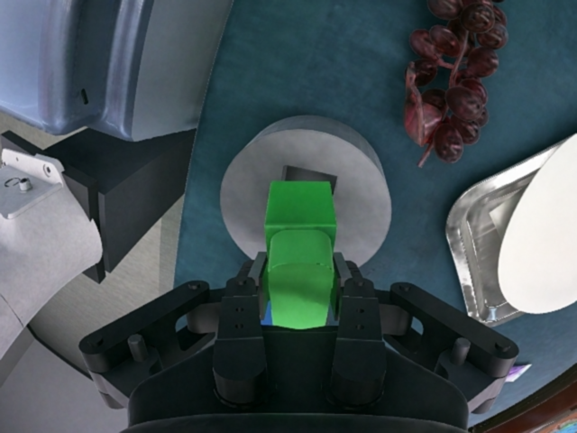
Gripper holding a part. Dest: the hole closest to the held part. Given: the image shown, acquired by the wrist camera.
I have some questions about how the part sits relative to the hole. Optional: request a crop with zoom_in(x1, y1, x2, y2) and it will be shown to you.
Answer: zoom_in(160, 120, 430, 390)
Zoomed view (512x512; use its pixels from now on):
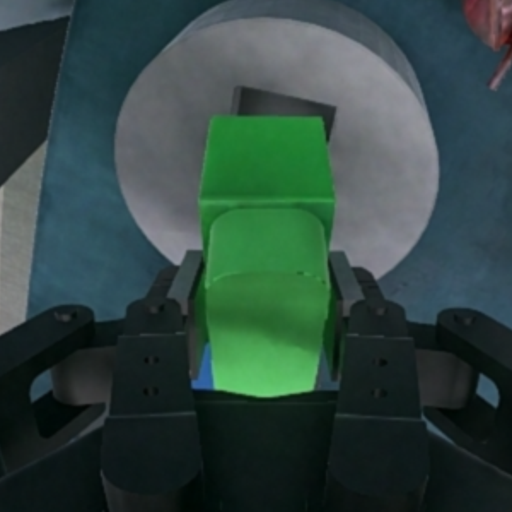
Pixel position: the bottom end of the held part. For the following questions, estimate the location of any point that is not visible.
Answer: (265, 200)
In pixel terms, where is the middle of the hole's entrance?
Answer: (270, 183)
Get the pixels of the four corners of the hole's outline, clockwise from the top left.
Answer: (233, 84), (341, 107), (300, 265), (211, 245)
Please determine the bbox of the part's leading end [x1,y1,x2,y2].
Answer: [209, 114, 323, 267]
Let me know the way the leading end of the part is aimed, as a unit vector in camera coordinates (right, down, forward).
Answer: [0.03, -0.64, 0.77]
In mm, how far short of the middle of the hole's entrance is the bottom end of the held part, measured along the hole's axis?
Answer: 13 mm
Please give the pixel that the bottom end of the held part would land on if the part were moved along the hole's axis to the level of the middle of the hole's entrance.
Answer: (271, 179)
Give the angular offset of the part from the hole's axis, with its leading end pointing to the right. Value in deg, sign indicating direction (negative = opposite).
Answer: -10
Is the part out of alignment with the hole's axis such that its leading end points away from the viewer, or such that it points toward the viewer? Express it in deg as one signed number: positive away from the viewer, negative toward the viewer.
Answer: -5
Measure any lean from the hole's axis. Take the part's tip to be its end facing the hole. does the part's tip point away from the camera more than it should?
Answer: no
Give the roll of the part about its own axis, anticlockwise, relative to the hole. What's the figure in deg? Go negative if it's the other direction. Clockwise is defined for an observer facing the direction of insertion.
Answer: 8
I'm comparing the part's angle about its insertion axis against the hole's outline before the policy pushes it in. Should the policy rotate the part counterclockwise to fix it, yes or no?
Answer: No.
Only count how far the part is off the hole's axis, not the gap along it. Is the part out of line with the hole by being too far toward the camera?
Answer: Yes
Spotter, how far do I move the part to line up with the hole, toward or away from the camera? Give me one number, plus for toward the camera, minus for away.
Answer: -2 mm
